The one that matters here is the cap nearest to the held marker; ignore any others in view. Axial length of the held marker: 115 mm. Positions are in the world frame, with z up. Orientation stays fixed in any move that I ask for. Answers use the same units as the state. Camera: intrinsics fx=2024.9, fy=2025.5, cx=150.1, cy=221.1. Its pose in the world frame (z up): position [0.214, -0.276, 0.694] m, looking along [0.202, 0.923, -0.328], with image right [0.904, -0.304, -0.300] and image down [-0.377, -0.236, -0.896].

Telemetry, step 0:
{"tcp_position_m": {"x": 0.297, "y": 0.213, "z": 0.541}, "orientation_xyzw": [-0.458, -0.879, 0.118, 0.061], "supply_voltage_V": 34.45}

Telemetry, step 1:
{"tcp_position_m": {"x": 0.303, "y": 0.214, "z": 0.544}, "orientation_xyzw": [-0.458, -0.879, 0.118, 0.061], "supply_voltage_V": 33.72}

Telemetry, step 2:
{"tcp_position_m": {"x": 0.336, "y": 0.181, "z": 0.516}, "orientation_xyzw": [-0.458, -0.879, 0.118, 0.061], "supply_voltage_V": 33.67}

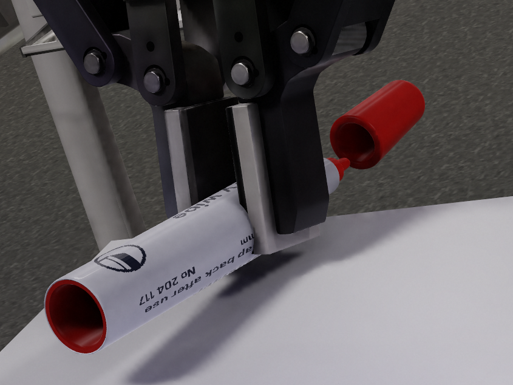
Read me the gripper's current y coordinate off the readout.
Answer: 0.181

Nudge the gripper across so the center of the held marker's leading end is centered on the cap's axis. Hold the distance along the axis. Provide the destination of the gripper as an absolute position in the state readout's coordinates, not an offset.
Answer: {"x": 0.336, "y": 0.181, "z": 0.519}

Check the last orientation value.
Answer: [-0.458, -0.879, 0.118, 0.061]

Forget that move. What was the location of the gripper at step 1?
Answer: {"x": 0.303, "y": 0.214, "z": 0.544}
